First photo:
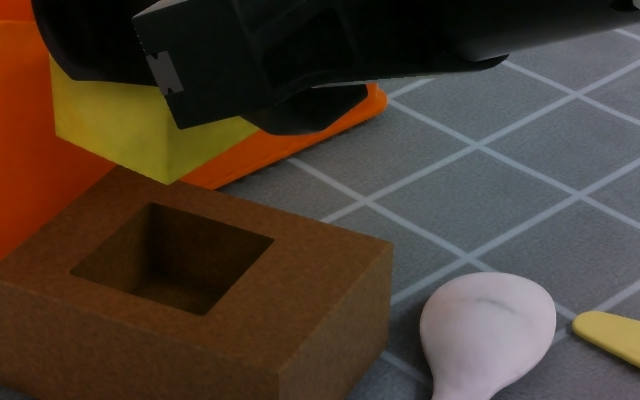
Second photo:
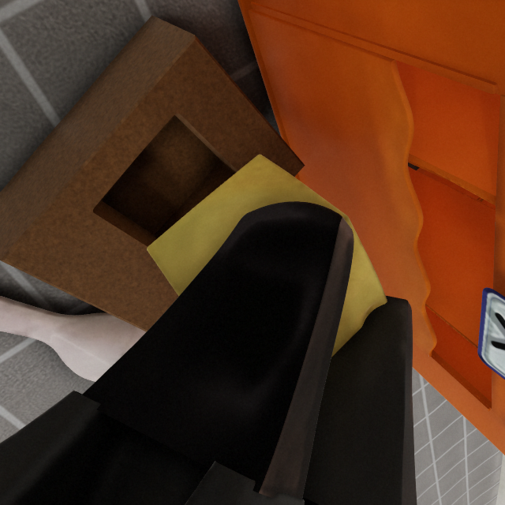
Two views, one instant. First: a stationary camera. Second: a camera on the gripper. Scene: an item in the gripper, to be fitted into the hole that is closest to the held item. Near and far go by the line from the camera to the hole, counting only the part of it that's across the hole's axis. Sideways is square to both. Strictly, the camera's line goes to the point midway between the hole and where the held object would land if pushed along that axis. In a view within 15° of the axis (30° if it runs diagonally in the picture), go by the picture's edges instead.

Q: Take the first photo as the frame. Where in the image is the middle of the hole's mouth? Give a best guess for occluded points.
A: (174, 255)

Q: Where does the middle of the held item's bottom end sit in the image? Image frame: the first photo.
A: (163, 131)

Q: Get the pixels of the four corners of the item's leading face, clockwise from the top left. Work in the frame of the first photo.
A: (53, 137), (158, 80), (270, 125), (167, 187)

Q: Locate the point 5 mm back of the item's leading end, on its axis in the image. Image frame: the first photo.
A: (162, 111)

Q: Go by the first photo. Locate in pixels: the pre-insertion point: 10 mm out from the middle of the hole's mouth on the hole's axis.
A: (173, 220)

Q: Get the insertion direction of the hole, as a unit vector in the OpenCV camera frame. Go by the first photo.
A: [-0.03, 0.85, 0.53]

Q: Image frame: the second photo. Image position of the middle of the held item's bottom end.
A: (235, 244)

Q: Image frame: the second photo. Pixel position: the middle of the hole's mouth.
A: (177, 196)

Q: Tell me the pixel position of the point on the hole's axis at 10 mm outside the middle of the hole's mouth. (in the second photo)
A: (191, 210)

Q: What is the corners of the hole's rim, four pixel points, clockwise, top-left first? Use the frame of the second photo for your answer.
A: (177, 111), (251, 183), (177, 267), (90, 210)

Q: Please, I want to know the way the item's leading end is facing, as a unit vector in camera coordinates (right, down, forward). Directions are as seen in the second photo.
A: [-0.50, -0.48, 0.72]

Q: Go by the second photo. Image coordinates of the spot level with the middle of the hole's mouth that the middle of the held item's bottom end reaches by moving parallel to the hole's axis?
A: (182, 190)

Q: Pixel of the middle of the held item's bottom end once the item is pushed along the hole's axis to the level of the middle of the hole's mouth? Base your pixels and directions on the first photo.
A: (166, 253)

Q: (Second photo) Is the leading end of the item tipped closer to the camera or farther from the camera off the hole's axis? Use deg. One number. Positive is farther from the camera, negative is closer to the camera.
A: 1

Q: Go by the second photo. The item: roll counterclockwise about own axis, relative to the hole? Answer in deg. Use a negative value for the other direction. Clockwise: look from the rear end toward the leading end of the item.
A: -11

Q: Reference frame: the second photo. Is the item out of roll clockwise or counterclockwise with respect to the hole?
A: Clockwise
